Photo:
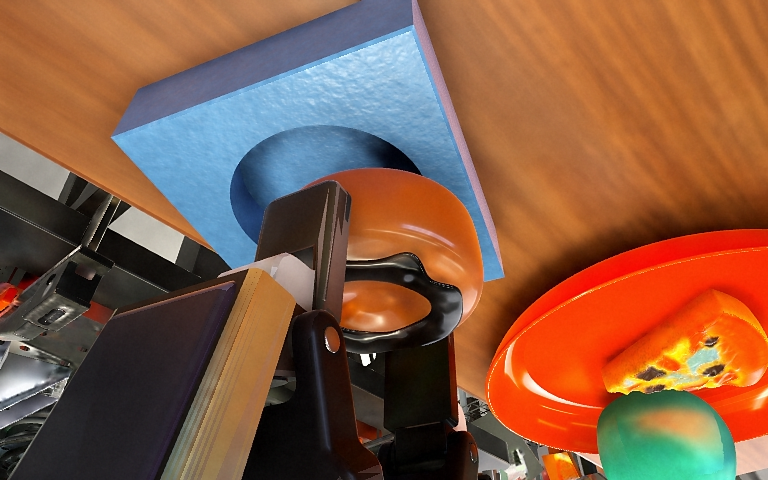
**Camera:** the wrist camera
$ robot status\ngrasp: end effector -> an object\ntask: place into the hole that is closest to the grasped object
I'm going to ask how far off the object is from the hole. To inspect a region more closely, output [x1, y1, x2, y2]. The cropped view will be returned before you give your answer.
[100, 10, 550, 460]
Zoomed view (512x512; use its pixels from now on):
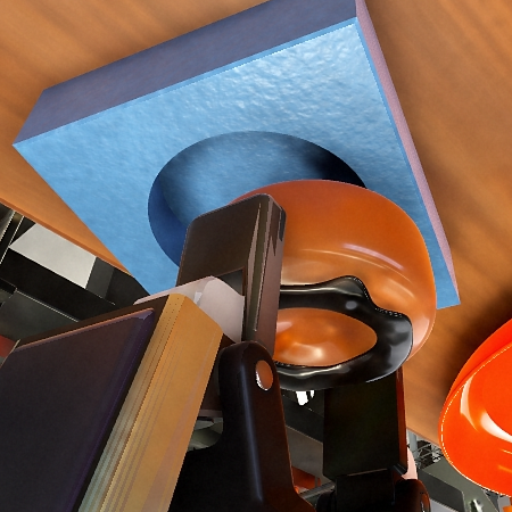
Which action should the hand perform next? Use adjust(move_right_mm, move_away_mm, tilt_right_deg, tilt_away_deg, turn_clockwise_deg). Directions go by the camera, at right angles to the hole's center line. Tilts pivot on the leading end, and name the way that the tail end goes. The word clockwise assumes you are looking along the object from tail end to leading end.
adjust(-13.5, -0.3, -2, -3, 0)
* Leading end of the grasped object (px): [311, 258]
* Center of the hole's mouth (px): [262, 225]
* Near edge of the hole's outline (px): [264, 131]
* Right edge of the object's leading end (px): [420, 262]
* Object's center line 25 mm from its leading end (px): [312, 339]
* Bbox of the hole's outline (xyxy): [147, 131, 375, 297]
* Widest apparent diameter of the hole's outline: 228 px
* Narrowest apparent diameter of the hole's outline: 165 px
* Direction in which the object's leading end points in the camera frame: [-0.02, -0.77, 0.64]
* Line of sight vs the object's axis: 50°
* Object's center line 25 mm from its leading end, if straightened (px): [309, 336]
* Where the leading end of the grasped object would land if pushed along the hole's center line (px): [311, 229]
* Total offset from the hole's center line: 13.5 mm
